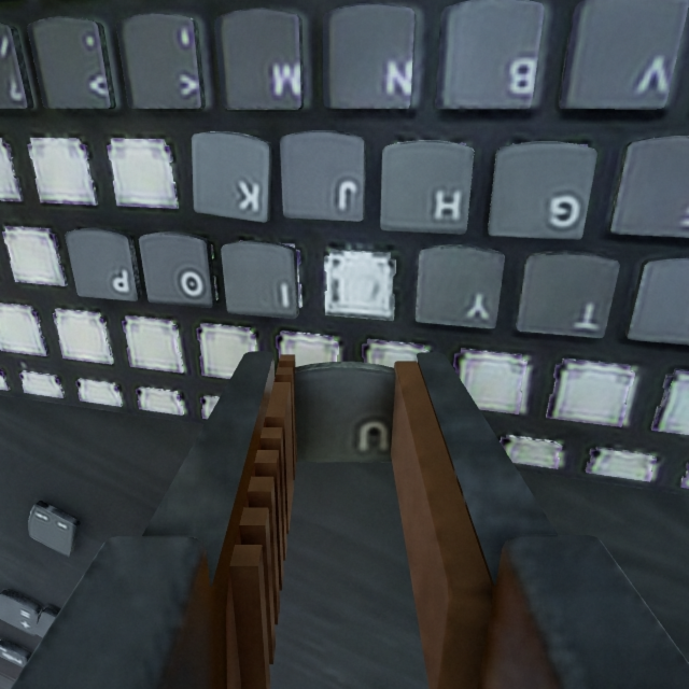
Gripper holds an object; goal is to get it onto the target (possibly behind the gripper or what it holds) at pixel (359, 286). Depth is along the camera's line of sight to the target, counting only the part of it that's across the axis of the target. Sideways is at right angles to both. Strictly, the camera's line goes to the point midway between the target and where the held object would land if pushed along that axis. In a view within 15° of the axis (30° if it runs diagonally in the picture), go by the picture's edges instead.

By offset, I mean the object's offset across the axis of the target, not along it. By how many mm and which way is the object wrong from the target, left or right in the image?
8 mm right

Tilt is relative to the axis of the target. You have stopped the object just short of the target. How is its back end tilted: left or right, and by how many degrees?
Right, 13°

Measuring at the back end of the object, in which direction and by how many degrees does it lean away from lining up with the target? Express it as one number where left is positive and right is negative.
-13°

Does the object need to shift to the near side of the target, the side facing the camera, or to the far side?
near

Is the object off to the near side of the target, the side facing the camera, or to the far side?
far
